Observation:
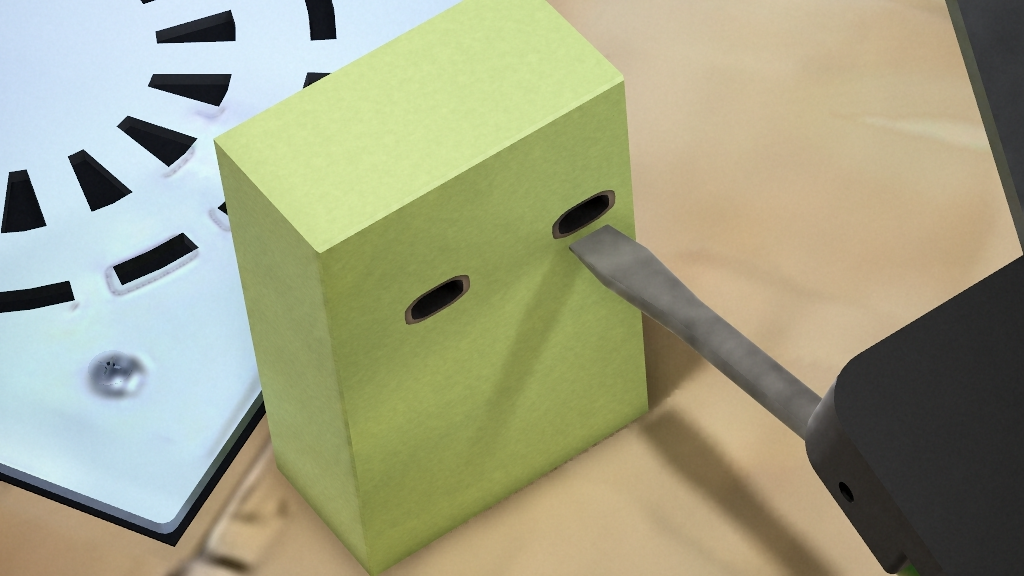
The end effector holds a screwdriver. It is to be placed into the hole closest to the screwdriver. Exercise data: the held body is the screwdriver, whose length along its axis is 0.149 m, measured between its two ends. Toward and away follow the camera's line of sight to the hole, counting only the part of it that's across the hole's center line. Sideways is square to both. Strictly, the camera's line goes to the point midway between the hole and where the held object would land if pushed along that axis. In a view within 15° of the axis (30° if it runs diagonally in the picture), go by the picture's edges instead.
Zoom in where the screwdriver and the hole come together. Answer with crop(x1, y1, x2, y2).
crop(500, 130, 800, 430)
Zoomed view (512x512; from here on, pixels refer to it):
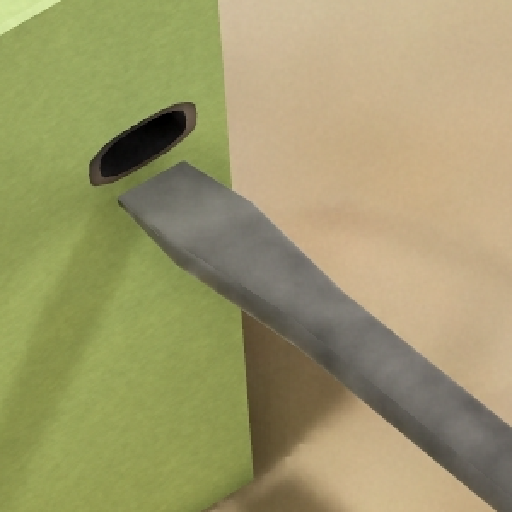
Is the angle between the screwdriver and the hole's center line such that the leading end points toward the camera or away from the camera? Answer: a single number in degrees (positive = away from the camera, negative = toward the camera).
+12
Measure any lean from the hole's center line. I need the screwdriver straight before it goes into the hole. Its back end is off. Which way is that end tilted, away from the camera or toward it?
Toward the camera.
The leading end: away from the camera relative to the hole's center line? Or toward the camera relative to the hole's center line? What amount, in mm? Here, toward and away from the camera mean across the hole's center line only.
away, 1.7 mm
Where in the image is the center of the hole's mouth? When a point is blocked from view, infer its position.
(143, 143)
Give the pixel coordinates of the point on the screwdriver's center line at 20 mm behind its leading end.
(281, 287)
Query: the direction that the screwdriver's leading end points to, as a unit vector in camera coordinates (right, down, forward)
[-0.53, -0.45, 0.71]
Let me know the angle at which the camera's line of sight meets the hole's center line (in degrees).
56°
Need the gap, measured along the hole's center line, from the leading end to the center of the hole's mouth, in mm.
2.3 mm
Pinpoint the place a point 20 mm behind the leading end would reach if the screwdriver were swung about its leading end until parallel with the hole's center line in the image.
(289, 322)
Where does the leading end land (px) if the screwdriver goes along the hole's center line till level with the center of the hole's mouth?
(135, 166)
